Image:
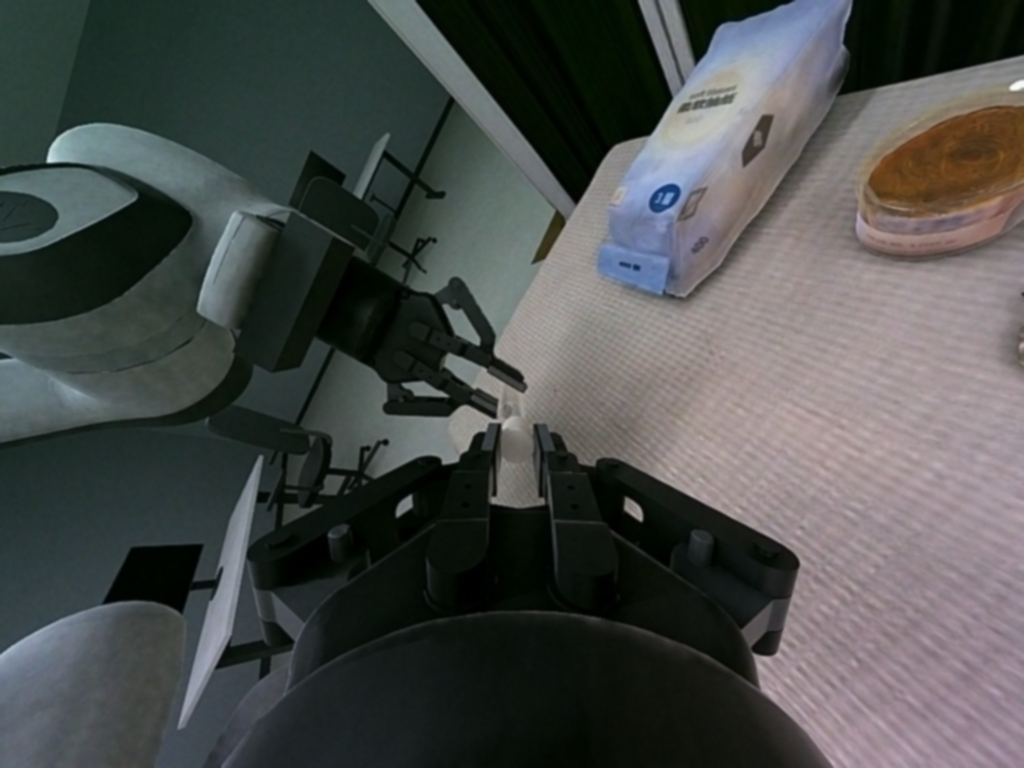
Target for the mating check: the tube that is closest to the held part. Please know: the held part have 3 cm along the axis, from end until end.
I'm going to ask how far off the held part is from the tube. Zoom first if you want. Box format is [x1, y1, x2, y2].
[480, 360, 580, 460]
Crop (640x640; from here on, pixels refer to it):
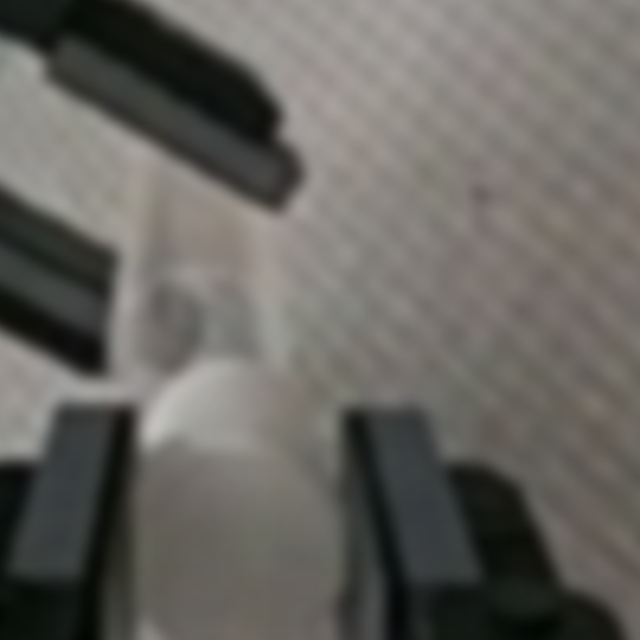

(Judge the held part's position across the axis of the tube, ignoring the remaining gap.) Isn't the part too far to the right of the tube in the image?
Yes

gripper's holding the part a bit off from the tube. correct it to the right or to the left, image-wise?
to the left

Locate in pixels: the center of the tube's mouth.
[198, 354]

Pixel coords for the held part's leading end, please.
[232, 435]

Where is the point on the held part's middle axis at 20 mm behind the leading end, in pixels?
[233, 511]

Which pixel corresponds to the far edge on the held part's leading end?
[235, 515]

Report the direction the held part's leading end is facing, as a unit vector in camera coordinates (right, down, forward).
[0.01, -0.18, 0.98]

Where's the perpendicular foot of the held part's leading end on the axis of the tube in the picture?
[200, 435]

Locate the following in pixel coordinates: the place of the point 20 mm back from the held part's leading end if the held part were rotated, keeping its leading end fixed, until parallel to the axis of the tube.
[237, 513]

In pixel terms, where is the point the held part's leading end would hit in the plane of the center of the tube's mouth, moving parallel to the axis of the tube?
[226, 355]
